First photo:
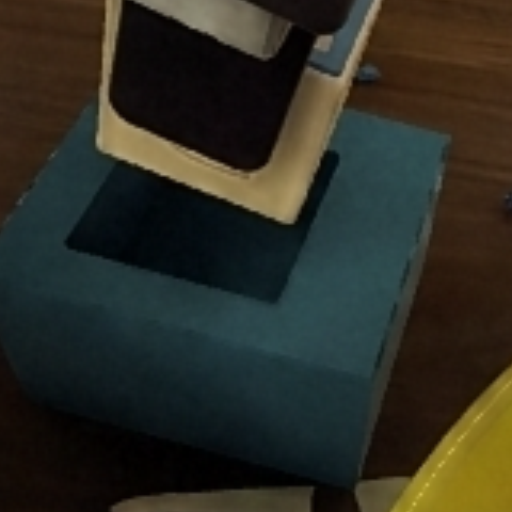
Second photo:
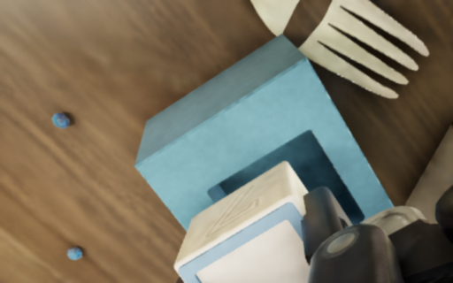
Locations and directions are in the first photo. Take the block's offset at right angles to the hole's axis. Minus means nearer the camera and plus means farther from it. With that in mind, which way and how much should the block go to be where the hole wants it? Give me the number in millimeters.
-6.3 mm

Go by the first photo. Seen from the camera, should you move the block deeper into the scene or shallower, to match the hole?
Shallower

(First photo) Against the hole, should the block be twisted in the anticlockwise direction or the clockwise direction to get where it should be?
clockwise

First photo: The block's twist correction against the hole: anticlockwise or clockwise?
The twist correction is clockwise.

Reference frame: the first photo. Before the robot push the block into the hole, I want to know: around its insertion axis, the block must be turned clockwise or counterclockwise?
Clockwise

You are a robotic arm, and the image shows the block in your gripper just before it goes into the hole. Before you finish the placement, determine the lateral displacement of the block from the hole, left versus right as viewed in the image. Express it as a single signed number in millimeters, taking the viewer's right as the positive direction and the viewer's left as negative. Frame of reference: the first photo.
+3.7 mm

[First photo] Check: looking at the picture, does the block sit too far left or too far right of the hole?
Too far right

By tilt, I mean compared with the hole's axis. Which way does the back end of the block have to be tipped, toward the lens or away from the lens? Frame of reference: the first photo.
Away from the lens

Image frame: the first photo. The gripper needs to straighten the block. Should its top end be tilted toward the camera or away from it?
away

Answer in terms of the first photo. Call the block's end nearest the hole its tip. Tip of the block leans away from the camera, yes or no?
Yes

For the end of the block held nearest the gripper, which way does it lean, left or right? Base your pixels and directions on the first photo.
right

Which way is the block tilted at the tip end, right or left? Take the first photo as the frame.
Left

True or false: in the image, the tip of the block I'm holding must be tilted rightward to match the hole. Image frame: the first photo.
True
